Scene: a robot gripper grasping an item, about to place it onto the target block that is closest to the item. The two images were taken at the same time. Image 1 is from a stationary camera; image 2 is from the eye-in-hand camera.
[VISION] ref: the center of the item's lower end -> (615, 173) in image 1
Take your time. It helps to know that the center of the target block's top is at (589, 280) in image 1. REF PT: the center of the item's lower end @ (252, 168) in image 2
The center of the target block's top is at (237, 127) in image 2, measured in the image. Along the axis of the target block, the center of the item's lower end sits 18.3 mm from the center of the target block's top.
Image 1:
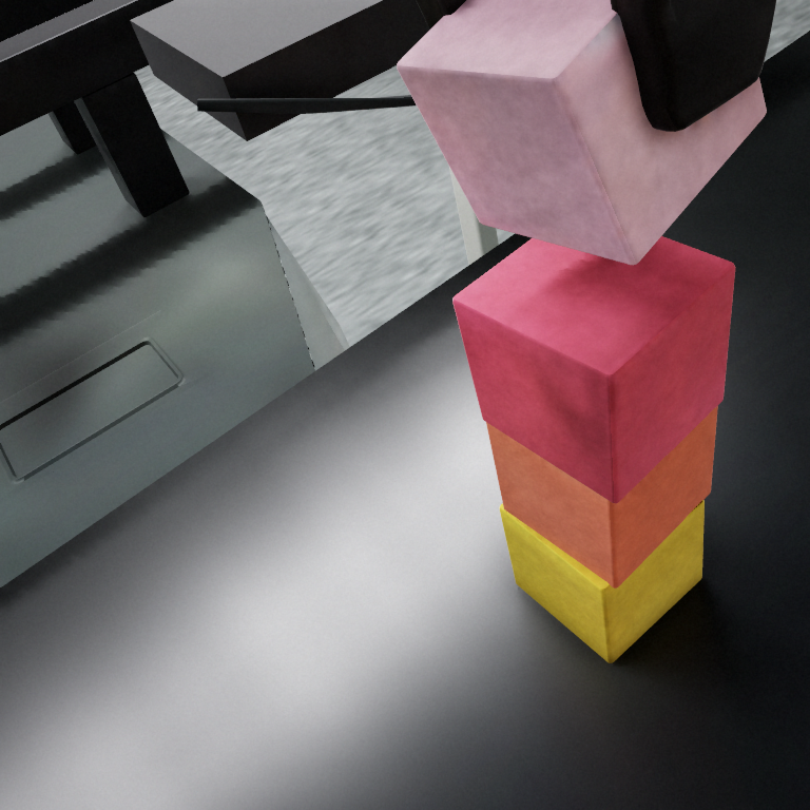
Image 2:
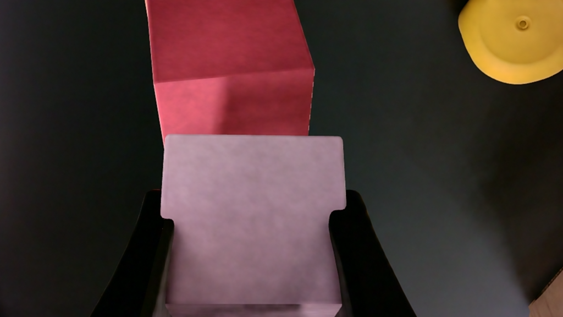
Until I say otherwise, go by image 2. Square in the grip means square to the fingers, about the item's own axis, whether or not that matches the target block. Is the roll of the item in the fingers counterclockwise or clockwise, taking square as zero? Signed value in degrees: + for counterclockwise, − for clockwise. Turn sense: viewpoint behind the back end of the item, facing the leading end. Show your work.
Across its leading end, its midline runs from (171, 167) to (331, 169)
Square in the fingers, that would run from (171, 168) to (332, 169)
So it's rolled about 1° clockwise
Final answer: -1

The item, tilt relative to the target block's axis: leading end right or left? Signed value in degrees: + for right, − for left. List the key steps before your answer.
Leading end at (252, 168)
30 mm back along its center line: (252, 305)
If it were straight, that would be at (275, 292)
The difference has a component of 25.7 px left
At about 5.09 px/mm, that's 25.7 / 5.09 = 5.0 mm
Its back end leans asin(5.0 / 30) = 10° that way, so its leading end points right
Final answer: +10

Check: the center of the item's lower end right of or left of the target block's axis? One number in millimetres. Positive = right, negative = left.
+1.7

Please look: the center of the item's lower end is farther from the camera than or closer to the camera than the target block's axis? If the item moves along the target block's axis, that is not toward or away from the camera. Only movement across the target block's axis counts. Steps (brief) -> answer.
Image 2: leading end at (252, 168), target block at (237, 127)
Image 1: leading end at (615, 173), target block at (589, 280)
Let g be the gap along the axis, d the offset away from image 2's camera, and s the offset to the right in image 2
s ≈ 1.7 mm
In image 2 it looks 9.5 mm out along the axis: 0.77 g + 0.64 d = 9.5
In image 1 it looks 17.2 mm out along the axis: 0.79 g - 0.49 d - 0.37 s = 17.2
Solving: g = 18.2 mm, d = -7.0 mm
Final answer: closer

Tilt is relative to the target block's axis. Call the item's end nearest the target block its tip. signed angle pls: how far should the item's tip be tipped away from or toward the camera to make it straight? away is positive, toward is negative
+13°

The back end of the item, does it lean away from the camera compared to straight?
Yes

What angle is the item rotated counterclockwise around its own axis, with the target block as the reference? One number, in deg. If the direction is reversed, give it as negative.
0

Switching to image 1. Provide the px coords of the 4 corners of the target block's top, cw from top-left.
(448, 296), (576, 201), (741, 262), (606, 380)

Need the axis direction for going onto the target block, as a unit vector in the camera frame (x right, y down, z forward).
[0.21, 0.69, 0.69]

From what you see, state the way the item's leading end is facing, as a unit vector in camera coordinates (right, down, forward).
[0.47, 0.59, 0.66]

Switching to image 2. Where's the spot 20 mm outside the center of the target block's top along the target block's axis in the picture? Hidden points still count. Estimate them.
(249, 194)

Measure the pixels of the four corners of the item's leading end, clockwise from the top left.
(163, 132), (343, 134), (322, 197), (178, 196)

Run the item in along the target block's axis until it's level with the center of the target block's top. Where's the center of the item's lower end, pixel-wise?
(241, 107)

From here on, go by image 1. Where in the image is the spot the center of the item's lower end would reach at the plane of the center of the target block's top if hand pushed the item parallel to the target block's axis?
(619, 261)
